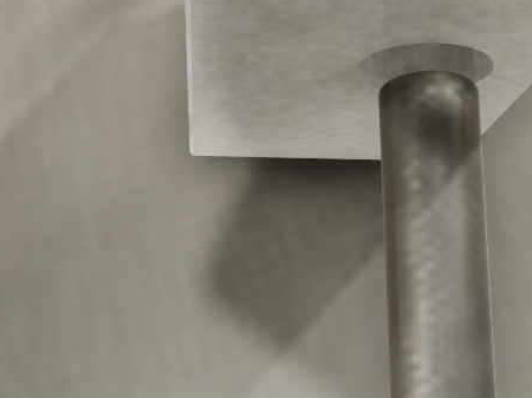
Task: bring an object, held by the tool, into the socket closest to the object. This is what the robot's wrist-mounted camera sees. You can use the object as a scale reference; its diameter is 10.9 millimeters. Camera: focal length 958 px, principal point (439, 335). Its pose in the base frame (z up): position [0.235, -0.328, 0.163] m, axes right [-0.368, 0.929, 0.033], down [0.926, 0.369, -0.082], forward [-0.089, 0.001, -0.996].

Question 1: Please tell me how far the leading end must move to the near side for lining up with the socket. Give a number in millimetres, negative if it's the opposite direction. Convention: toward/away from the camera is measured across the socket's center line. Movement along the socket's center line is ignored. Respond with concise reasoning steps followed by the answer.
Leading end at (428, 88), socket at (425, 69)
Gap along the axis ≈ 3.1 mm
Pushed straight in, it lands at (427, 60)
Its miss has a component of 8.6 px to the near side
Scale that way ≈ 3.28 px/mm
Offset = 8.6 / 3.28 = 2.6 mm
Final answer: -2.6
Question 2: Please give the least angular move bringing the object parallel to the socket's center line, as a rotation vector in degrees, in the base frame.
[-2, 4, 0]
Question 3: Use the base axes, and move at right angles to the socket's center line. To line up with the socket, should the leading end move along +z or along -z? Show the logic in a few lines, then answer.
Move right ≈ -0.3 mm, along [-0.41, 0.91, 0.03]
Move to the far side ≈ 2.6 mm, along [-0.01, 0.03, -1.00]
z: -0.3 × 0.03 + 2.6 × -1.0 = -2.6 mm
Final answer: -z
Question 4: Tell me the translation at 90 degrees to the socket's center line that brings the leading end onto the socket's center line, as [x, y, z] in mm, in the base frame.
[0.1, -0.1, -2.6]
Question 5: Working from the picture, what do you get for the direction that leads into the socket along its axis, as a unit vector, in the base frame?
[-0.91, -0.41, 0.00]
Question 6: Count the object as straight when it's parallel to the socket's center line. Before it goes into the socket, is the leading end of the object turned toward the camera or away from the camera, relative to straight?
away
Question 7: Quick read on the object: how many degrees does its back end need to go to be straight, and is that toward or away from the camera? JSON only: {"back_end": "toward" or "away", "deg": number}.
{"back_end": "away", "deg": 5}
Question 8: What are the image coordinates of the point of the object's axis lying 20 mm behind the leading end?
(436, 267)
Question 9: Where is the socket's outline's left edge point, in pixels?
(356, 72)
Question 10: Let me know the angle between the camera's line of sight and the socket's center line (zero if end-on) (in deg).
70
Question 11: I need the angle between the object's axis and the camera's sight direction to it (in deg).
66
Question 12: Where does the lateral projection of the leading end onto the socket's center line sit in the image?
(426, 96)
